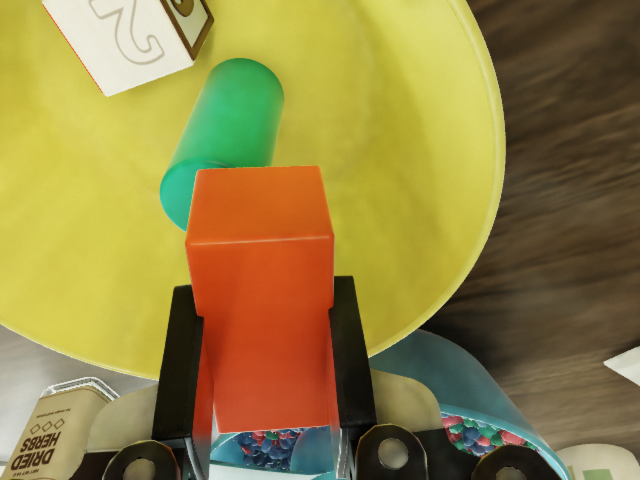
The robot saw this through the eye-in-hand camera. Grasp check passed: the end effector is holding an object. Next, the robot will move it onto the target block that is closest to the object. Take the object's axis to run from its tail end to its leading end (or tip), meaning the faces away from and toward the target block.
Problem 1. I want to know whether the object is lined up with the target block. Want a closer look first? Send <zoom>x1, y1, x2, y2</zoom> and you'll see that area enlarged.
<zoom>80, 50, 470, 440</zoom>
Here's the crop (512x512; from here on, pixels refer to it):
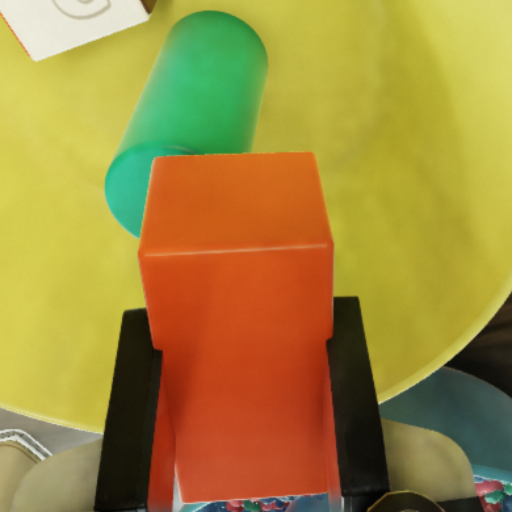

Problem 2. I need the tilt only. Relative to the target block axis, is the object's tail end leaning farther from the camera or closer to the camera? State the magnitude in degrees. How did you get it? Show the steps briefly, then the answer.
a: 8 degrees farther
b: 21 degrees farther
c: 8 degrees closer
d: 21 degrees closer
Leading end at (243, 283)
20 mm back along its center line: (244, 352)
If it were straight, that would be at (229, 361)
The difference has a component of 10.5 px closer to the camera
At about 3.59 px/mm, that's 10.5 / 3.59 = 2.9 mm
Its tail end leans asin(2.9 / 20) = 8° that way, so its leading end points farther from the camera
Answer: c

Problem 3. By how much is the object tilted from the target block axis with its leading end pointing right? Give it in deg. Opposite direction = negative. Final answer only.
-6

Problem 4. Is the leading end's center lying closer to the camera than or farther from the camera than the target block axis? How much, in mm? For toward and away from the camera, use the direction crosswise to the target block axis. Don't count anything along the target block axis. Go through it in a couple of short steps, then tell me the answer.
Leading end at (243, 283), target block at (171, 202)
Gap along the axis ≈ 13.0 mm
Pushed straight on, it lands at (251, 240)
Its miss has a component of 17.7 px farther from the camera
Scale that way ≈ 3.59 px/mm
Offset = 17.7 / 3.59 = 4.9 mm
Answer: farther, 4.9 mm

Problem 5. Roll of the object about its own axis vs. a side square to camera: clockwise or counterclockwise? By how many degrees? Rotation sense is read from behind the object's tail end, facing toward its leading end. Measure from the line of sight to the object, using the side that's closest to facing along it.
counterclockwise, 2 degrees

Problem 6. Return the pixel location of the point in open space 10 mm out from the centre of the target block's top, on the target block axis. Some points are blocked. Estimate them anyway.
(161, 233)

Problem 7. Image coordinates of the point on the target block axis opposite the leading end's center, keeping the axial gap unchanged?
(157, 244)

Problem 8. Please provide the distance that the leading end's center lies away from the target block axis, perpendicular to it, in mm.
18.7 mm
